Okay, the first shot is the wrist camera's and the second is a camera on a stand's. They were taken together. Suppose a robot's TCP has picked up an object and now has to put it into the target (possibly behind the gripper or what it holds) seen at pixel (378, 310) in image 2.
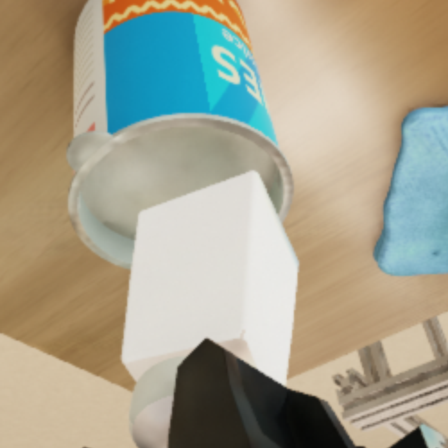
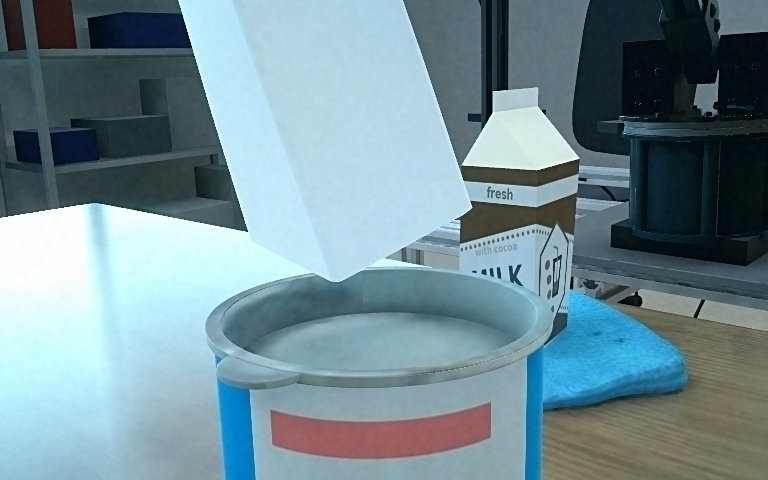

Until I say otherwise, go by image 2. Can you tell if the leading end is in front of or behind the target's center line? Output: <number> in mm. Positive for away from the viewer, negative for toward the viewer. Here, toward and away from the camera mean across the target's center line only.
8.0

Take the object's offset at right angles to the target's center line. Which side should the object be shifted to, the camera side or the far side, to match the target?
The camera side, 8.0 mm.

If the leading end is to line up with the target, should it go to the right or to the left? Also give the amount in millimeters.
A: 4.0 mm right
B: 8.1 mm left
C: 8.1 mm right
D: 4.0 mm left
A

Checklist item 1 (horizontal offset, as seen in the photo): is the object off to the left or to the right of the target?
Left

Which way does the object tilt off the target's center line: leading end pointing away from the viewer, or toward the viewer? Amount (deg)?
away, 13°

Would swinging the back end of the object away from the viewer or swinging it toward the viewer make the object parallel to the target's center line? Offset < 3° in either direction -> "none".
away

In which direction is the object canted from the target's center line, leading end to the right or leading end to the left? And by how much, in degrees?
right, 14°
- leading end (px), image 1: (216, 236)
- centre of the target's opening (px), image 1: (181, 206)
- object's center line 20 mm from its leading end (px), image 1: (212, 280)
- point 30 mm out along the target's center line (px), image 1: (192, 288)
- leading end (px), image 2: (355, 227)
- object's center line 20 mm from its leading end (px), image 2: (326, 135)
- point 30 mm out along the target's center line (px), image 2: (373, 157)
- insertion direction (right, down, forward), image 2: [0.03, 0.97, 0.22]
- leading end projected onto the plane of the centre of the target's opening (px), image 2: (358, 298)
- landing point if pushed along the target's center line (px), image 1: (210, 197)
